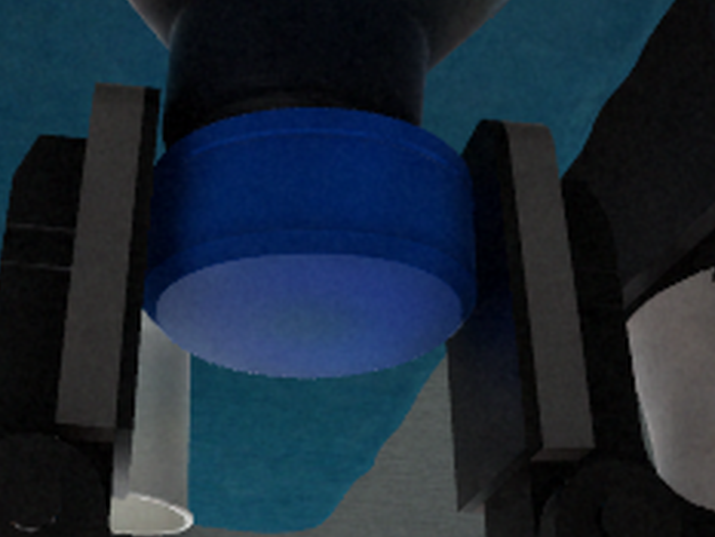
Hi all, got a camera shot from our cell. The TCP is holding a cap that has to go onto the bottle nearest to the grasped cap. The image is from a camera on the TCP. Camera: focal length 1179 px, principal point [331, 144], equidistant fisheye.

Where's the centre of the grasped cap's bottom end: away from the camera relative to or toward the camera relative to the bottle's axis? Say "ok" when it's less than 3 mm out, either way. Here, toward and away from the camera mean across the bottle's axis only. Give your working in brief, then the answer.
Leading end at [309, 194], bottle at [288, 158]
Gap along the axis ≈ 3.3 mm
Pushed straight on, it lands at [312, 168]
Its miss has a component of 8.2 px away from the camera
Scale that way ≈ 5.02 px/mm
Offset = 8.2 / 5.02 = 1.6 mm
Answer: ok
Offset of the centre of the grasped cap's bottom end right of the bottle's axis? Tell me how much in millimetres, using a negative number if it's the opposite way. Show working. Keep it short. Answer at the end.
Leading end at [309, 194], bottle at [288, 158]
Gap along the axis ≈ 3.3 mm
Pushed straight on, it lands at [312, 168]
Its miss has a component of 25.0 px right
Scale that way ≈ 9.34 px/mm
Offset = 25.0 / 9.34 = 2.7 mm
Answer: 2.7
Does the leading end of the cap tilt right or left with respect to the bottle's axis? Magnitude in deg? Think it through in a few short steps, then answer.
Leading end at [309, 194]
10 mm back along its center line: [311, 278]
If it were straight, that would be at [302, 278]
The difference has a component of 8.5 px right
At about 9.81 px/mm, that's 8.5 / 9.81 = 0.9 mm
Its tail end leans asin(0.9 / 10) = 5° that way, so its leading end points left
Answer: Left, 5 degrees
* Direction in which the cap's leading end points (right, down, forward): [-0.02, -0.83, 0.56]
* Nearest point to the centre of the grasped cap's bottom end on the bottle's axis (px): [285, 184]
